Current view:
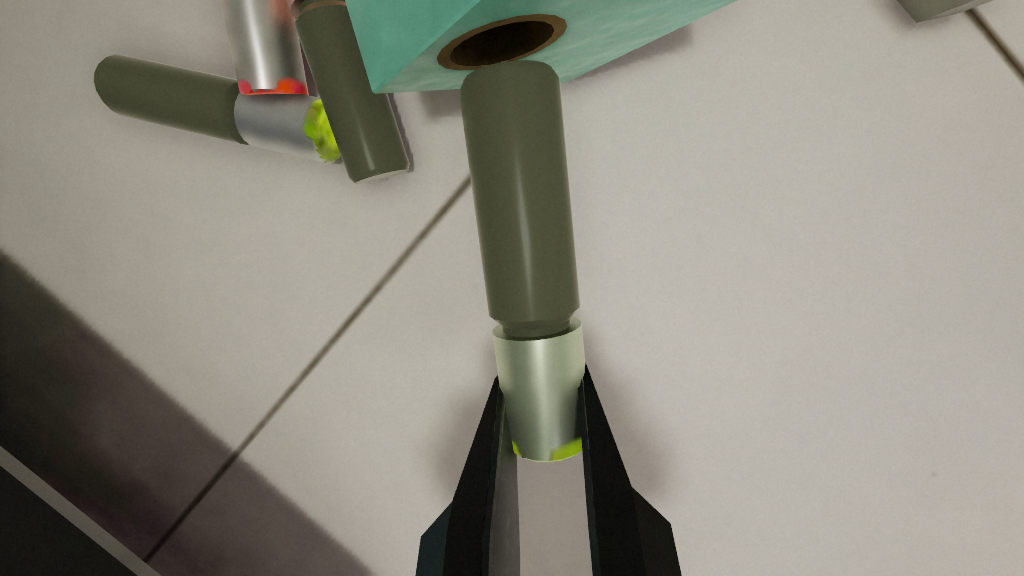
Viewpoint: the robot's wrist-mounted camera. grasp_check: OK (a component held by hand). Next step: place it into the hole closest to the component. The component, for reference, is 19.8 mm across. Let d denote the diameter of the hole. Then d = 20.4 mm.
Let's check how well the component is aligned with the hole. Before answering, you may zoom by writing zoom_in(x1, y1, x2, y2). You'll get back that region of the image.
zoom_in(280, 0, 730, 450)
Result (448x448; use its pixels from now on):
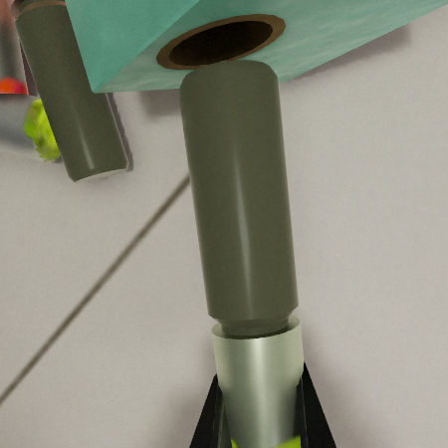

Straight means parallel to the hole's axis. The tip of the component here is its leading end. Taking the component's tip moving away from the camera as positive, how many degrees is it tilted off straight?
4.0°

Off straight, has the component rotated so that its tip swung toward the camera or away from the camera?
Away from the camera
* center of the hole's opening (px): (220, 45)
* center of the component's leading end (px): (227, 77)
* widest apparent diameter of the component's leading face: 99 px
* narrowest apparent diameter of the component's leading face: 32 px
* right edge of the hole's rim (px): (273, 30)
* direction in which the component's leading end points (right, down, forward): [-0.12, -0.98, -0.18]
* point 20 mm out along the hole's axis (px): (243, 151)
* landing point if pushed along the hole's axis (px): (220, 45)
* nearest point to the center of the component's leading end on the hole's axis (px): (227, 77)
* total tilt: 7.5 degrees
